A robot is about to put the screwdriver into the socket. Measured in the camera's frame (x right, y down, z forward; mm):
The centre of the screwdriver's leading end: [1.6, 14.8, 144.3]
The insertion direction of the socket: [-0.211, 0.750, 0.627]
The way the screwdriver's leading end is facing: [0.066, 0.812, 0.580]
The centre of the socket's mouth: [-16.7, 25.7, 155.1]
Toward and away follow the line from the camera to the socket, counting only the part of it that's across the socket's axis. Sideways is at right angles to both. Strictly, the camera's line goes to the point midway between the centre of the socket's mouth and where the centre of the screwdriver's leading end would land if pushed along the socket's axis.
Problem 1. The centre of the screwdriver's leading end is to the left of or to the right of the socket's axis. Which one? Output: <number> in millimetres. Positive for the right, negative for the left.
14.7

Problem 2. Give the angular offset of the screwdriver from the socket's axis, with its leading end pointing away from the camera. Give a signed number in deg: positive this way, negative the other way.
-2

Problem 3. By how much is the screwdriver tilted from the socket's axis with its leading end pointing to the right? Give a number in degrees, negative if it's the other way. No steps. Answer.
16
